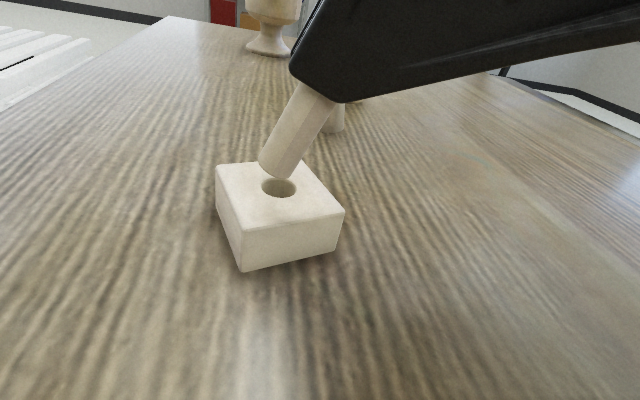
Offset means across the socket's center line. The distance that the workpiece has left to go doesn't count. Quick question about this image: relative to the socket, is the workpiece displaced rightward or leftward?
It's displaced leftward.
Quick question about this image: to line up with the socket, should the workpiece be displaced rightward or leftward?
It should be displaced rightward.
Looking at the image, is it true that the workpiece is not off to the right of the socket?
Yes
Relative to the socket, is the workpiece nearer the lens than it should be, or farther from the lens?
Nearer
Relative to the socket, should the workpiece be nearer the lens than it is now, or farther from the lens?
Farther
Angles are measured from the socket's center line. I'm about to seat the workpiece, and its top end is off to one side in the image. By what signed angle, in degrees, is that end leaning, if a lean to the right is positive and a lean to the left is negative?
22°
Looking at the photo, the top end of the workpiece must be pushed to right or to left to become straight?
left
